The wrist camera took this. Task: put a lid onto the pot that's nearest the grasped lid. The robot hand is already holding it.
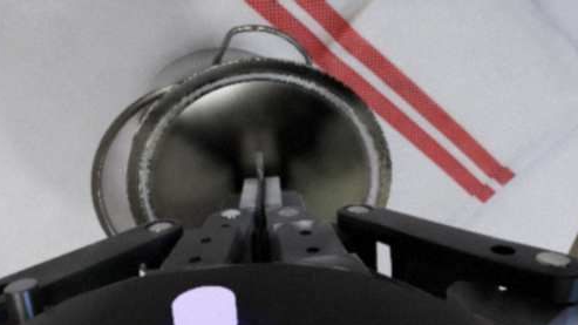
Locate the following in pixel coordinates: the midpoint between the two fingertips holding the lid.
(263, 201)
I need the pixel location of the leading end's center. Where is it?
(261, 186)
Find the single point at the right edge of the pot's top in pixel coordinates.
(340, 202)
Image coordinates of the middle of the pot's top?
(218, 199)
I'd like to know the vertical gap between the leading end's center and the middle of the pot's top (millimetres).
1.6 mm
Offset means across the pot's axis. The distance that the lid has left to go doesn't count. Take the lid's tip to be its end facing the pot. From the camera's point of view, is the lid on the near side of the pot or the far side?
The near side.
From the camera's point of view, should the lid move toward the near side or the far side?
Toward the far side.
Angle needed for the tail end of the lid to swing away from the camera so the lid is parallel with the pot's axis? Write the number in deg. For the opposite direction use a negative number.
1
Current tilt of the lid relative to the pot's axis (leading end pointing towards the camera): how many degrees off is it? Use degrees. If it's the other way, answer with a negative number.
-1
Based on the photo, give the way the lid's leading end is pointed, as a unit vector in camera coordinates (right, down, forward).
[-0.09, -0.43, 0.90]
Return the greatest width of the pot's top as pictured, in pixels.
251 px
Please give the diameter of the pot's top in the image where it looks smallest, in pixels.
216 px
